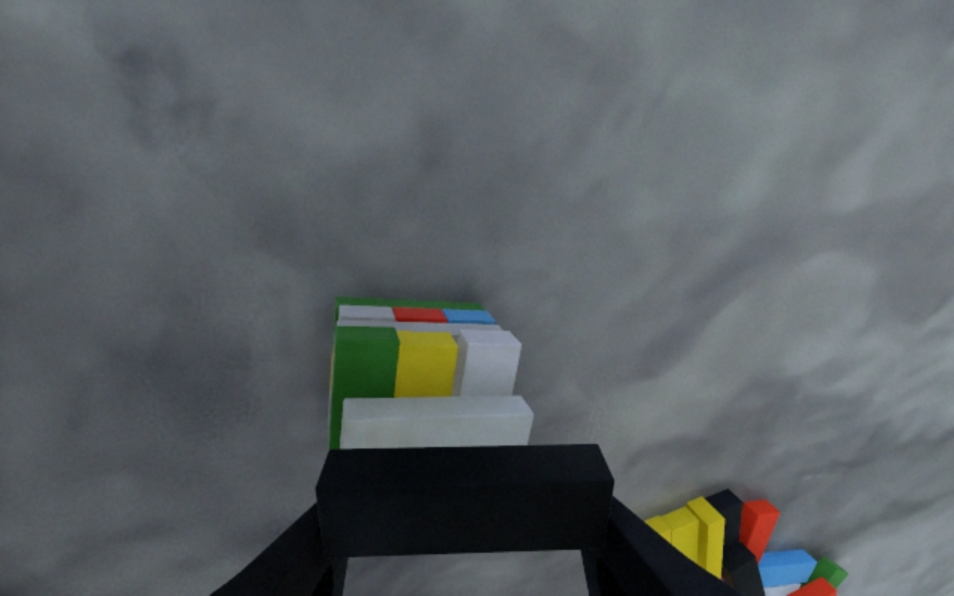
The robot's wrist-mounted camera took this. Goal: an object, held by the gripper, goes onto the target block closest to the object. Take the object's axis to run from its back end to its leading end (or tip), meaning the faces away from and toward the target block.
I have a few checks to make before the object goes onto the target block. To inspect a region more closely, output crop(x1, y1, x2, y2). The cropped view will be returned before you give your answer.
crop(290, 206, 680, 596)
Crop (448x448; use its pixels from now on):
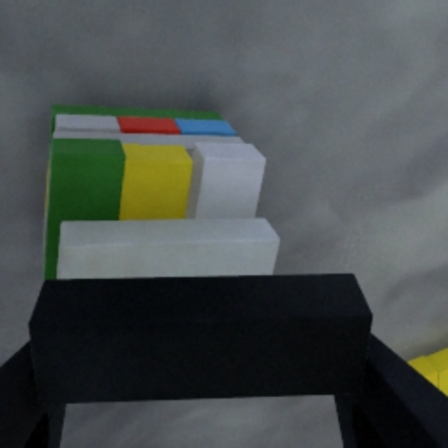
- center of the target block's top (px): (156, 190)
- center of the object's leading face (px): (201, 313)
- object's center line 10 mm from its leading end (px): (203, 360)
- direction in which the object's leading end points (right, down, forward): [-0.05, -0.36, 0.93]
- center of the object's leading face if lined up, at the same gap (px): (203, 302)
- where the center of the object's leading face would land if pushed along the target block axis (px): (155, 199)
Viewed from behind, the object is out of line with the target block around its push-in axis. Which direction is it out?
Counterclockwise
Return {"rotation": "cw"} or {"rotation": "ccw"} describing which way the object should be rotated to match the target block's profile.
{"rotation": "cw"}
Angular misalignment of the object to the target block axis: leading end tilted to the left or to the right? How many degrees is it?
right, 14°
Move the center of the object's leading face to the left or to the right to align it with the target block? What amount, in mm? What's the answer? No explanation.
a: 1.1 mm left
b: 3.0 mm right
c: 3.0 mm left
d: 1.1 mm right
d
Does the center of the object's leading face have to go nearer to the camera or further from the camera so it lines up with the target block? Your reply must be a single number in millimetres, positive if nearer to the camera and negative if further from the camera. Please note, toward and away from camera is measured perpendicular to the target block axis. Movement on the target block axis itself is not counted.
2.0
